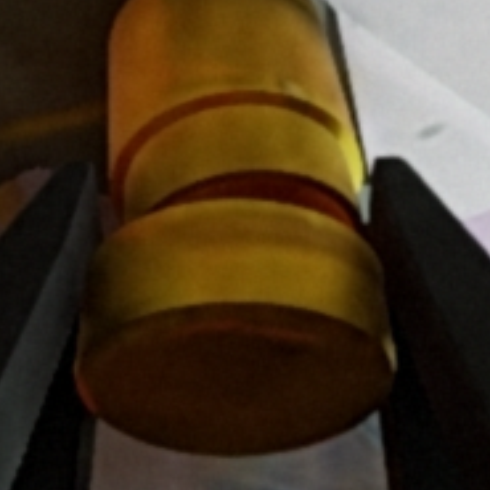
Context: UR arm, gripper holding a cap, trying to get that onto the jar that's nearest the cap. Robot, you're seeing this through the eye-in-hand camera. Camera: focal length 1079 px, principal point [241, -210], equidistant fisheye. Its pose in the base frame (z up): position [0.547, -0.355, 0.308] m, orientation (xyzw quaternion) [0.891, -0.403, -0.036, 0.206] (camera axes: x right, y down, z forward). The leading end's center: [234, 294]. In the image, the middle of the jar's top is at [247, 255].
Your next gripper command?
Swing the cap's back end 5.4 deg right and 3.7 deg to the near side, pivoting on its leading end. Shift the cap 1.8 mm right and 2.1 mm to the far side. Then push it straight on.
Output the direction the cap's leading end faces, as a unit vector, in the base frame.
[0.11, -0.02, -0.99]
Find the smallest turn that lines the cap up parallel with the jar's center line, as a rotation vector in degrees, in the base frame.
[1, 6, 0]
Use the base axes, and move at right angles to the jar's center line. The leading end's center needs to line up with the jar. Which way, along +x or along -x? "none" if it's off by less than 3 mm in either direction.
none
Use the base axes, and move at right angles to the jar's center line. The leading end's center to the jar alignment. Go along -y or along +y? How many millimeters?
2.8 mm -y
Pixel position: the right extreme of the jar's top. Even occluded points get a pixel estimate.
[368, 237]
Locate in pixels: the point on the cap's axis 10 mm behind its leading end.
[235, 381]
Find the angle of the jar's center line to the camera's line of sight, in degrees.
48.4
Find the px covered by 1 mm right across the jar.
9.9
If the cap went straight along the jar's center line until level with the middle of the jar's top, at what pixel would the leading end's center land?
[227, 244]
